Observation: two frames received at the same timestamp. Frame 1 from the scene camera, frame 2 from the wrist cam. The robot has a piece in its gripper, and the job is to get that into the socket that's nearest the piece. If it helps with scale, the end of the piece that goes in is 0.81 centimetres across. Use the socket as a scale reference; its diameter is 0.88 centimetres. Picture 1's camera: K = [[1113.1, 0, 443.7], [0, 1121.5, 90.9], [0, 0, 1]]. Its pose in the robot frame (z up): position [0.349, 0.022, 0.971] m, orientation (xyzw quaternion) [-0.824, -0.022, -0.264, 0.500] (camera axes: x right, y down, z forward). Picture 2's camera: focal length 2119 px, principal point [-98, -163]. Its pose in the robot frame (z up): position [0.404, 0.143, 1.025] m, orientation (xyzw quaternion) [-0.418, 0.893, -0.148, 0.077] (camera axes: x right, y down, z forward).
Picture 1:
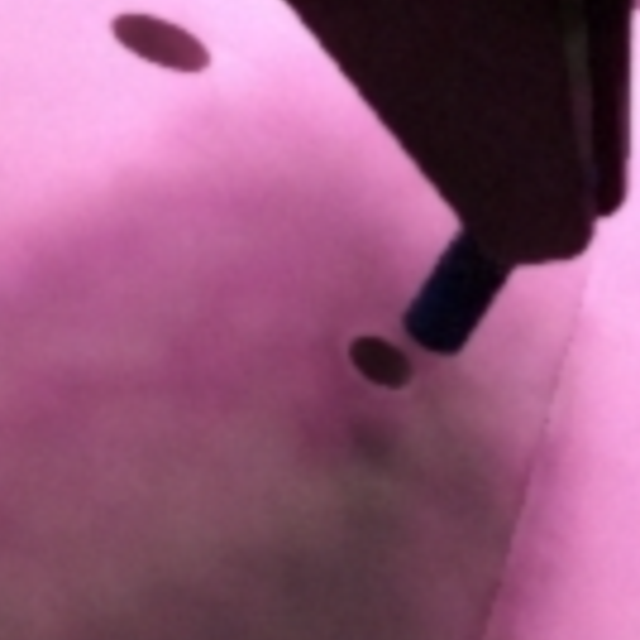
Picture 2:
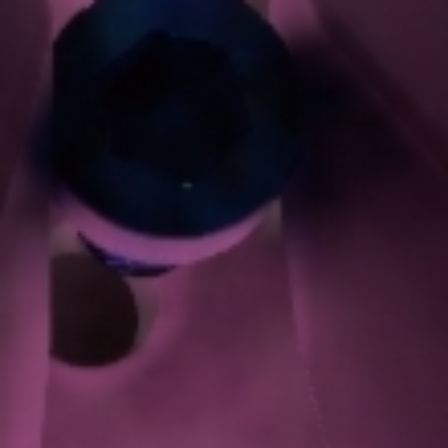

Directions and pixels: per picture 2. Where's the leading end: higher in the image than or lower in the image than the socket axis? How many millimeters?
Higher, 3.8 mm
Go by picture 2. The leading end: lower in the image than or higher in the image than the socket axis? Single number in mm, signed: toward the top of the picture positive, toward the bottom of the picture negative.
3.8
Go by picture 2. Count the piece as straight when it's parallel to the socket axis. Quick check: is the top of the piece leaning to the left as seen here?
Yes.
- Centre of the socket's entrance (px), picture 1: [382, 361]
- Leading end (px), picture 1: [432, 333]
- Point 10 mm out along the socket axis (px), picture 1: [417, 302]
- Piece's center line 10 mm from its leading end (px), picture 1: [473, 269]
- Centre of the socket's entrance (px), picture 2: [87, 293]
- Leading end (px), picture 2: [139, 208]
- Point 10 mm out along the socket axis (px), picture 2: [99, 272]
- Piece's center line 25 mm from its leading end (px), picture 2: [167, 118]
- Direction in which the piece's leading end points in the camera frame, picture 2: [0.05, 0.34, 0.94]
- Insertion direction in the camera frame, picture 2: [0.01, 0.33, 0.94]
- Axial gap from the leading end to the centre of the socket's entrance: 9.3 mm
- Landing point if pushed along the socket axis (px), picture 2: [125, 232]
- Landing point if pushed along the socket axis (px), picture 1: [398, 388]
